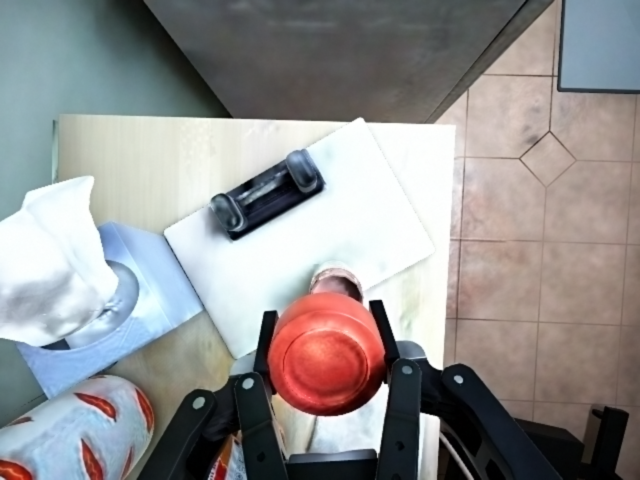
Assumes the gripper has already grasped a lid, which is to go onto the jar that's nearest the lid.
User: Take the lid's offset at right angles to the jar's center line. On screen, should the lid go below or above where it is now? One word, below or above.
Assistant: below
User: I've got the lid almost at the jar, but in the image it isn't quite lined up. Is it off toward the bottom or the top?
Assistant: top
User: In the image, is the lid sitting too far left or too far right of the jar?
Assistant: Left
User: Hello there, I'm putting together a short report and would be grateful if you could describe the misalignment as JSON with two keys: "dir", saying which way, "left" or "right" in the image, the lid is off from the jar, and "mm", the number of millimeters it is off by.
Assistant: {"dir": "left", "mm": 9.1}
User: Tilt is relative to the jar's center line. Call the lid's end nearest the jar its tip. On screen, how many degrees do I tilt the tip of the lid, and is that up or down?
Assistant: 10°, down
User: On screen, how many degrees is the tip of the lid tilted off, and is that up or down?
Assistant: 10°, up
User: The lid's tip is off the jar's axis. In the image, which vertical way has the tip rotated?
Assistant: Up
